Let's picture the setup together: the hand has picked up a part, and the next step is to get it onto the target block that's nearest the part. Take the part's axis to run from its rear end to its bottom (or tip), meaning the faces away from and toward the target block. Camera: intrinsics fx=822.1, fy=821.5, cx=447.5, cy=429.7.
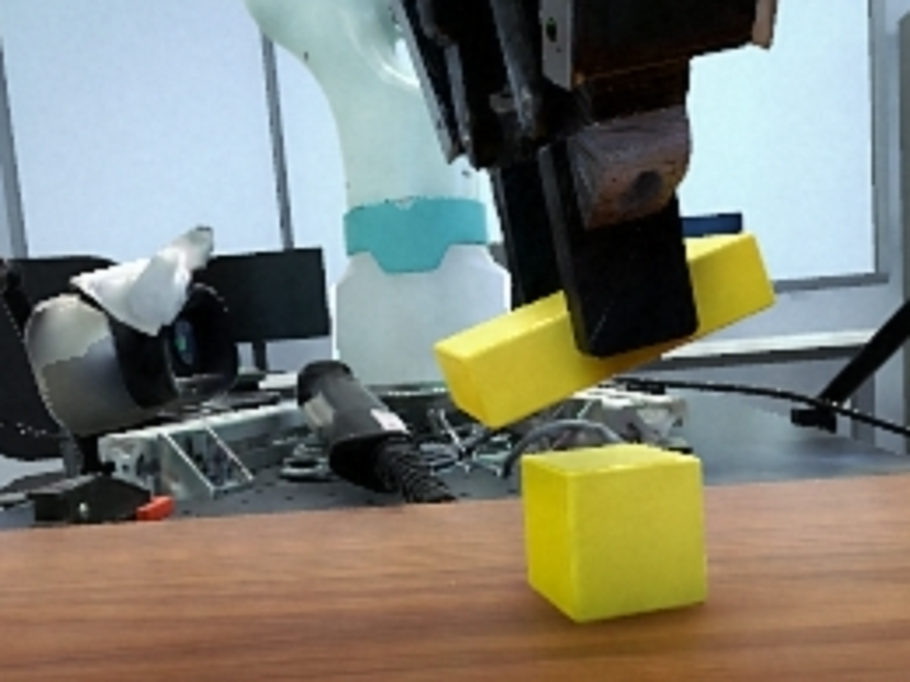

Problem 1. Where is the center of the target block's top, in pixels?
(605, 455)
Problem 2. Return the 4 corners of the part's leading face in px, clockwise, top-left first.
(456, 408), (702, 300), (780, 304), (492, 432)
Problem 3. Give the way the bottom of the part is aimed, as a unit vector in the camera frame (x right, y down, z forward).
[0.36, 0.90, 0.24]
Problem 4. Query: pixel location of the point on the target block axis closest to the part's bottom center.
(600, 359)
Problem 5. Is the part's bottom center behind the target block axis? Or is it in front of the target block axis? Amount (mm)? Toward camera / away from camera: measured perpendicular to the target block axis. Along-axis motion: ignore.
Hard to tell from this view: somewhere between 12.0 mm in front and 9.0 mm behind. A closer look or another angle would help.
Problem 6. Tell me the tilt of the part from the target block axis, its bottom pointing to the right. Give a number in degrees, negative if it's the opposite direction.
15
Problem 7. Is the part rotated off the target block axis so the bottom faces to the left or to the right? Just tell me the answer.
Right
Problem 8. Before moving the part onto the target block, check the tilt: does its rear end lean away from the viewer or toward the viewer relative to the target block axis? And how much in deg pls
12° toward
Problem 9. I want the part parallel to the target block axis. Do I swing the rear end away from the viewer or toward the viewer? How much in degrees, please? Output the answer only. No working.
12° away
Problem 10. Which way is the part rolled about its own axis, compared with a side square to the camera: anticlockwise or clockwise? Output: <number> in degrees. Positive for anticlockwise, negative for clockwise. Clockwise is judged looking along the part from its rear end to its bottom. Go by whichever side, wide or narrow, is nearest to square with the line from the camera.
20
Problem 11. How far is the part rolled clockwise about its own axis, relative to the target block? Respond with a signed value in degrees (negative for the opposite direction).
2
